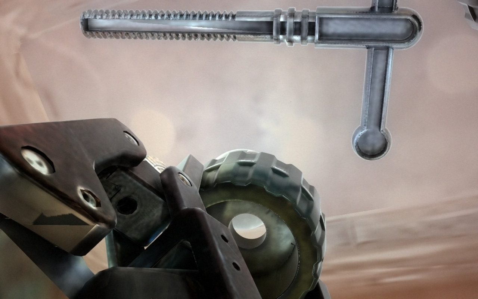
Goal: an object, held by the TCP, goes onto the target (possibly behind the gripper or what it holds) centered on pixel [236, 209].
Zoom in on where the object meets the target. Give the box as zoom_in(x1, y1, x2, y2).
zoom_in(170, 99, 370, 299)
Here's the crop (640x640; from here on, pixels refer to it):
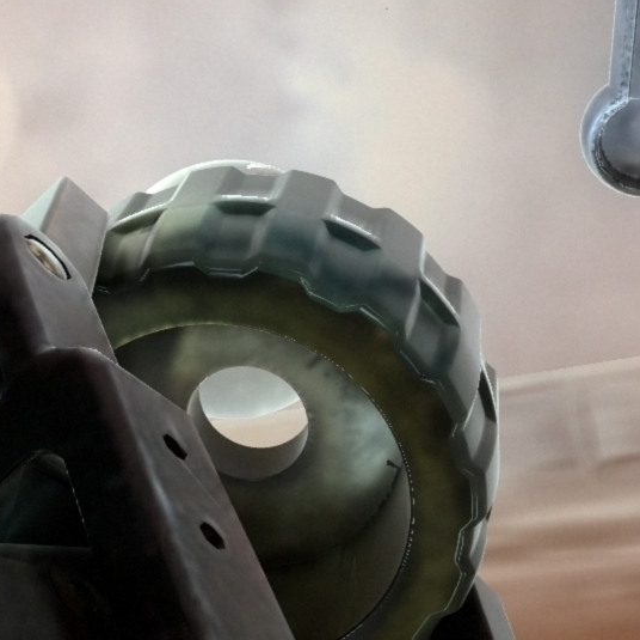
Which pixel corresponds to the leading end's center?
[257, 390]
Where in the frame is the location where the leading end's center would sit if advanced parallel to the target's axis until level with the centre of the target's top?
[262, 367]
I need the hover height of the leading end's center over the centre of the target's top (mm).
5.8 mm
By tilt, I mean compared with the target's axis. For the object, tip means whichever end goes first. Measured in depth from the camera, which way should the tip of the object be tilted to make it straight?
Toward the camera
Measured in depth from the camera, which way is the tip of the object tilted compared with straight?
Away from the camera
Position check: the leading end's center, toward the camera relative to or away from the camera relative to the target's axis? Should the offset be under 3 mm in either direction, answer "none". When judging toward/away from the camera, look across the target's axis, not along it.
none
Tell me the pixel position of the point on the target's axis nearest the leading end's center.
[207, 374]
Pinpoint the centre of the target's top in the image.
[213, 352]
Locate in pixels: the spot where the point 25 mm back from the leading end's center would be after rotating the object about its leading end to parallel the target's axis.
[232, 506]
